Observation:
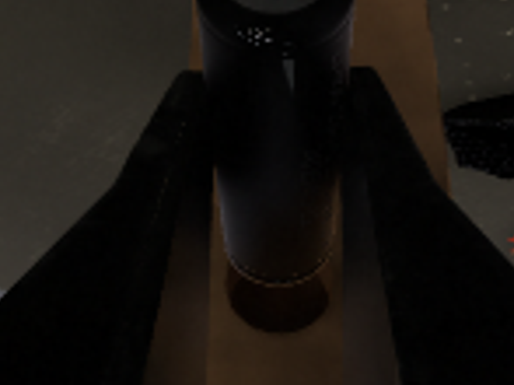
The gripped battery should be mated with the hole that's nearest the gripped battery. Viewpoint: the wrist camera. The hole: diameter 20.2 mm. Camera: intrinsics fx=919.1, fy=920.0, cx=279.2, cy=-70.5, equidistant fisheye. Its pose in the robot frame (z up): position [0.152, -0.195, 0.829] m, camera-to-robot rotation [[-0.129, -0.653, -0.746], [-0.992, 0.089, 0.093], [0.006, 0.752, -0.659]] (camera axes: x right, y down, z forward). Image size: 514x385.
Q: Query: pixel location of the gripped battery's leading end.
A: (278, 238)

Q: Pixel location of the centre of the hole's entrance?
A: (279, 282)

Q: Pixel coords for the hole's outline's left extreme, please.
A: (224, 282)

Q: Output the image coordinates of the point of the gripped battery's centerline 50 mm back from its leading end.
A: (276, 62)

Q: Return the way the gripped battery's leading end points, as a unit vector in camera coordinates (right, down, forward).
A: [0.01, 0.71, 0.71]

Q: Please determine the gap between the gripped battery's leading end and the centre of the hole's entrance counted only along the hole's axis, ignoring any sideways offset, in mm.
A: 17.6 mm

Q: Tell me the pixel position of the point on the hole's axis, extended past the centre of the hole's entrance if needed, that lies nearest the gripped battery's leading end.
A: (279, 248)

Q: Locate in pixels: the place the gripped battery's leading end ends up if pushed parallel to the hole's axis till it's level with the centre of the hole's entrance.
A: (279, 273)

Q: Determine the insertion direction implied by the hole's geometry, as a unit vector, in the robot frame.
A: [-0.99, 0.13, 0.00]

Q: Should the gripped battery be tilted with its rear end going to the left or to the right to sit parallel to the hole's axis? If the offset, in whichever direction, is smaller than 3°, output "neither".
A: neither

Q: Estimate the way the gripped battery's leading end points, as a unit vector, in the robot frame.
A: [-0.99, 0.12, 0.07]

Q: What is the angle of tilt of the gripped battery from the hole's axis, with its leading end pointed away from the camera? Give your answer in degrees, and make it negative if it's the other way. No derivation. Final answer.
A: -4

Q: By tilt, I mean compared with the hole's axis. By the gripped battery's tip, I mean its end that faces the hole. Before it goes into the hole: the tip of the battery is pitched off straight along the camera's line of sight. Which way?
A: Toward the lens

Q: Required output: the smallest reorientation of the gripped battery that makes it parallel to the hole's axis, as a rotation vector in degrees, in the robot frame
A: [0, -4, 0]

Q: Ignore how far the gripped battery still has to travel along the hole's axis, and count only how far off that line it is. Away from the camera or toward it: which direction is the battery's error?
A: Away from the camera.

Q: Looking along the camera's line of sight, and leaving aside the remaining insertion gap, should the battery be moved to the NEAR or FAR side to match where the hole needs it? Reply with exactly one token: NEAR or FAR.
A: NEAR
